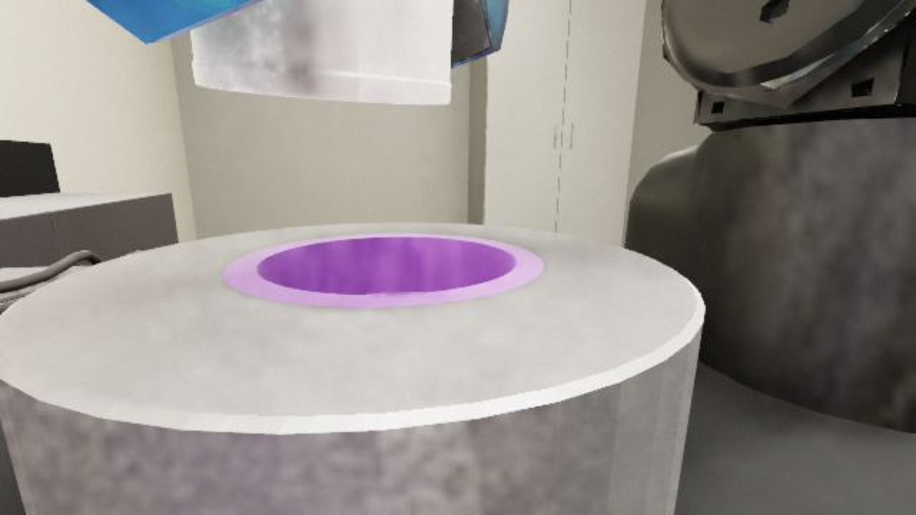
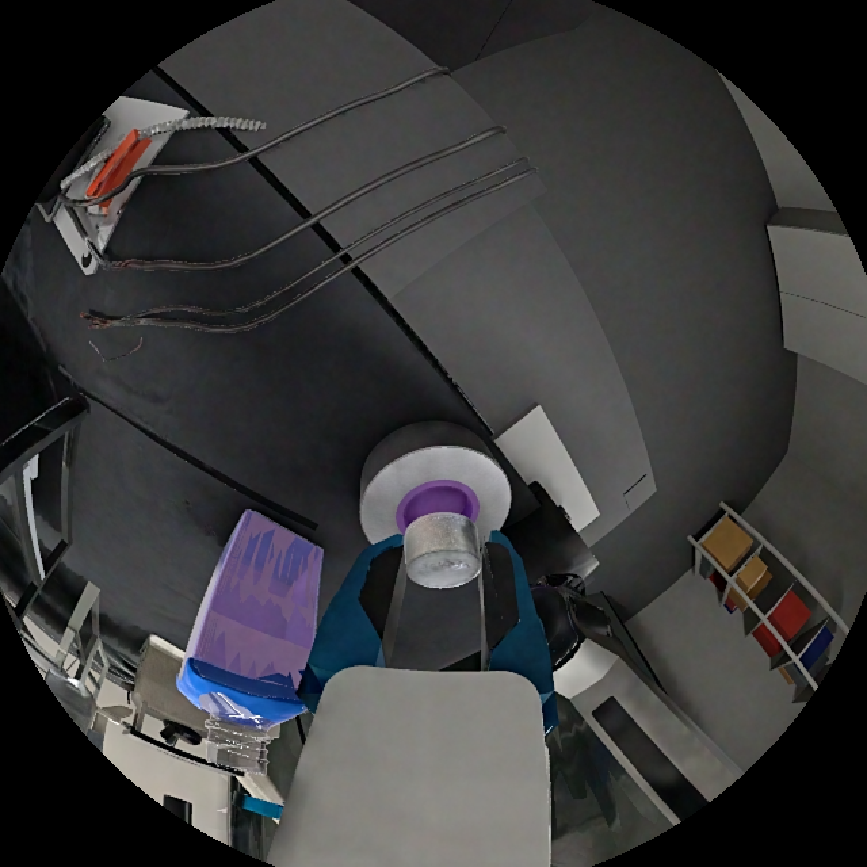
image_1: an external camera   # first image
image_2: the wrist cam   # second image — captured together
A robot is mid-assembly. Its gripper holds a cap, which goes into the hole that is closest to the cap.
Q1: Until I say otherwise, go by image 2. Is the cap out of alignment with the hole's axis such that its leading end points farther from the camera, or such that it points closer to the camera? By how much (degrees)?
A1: closer, 7 deg
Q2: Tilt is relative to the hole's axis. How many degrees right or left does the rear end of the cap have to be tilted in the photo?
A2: 9° right.
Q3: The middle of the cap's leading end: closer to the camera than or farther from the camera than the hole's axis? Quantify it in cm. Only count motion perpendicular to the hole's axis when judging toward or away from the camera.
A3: closer, 0.97 cm
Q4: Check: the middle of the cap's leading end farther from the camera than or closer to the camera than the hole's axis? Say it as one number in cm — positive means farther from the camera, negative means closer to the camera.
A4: -0.97
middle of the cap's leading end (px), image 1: (333, 94)
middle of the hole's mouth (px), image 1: (392, 257)
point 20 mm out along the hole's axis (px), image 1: (389, 147)
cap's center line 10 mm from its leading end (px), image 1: (330, 28)
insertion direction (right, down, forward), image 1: [-0.01, 0.98, 0.22]
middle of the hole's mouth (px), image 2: (438, 514)
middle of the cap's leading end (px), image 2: (441, 535)
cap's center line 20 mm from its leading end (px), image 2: (443, 565)
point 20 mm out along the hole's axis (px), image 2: (444, 535)
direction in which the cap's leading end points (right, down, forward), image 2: [-0.04, -0.56, 0.83]
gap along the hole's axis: 2.89 cm
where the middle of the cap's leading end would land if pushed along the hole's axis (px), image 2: (432, 504)
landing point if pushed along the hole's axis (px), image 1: (342, 255)
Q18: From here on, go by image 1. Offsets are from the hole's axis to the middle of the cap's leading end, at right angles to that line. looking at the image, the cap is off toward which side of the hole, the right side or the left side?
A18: the left side
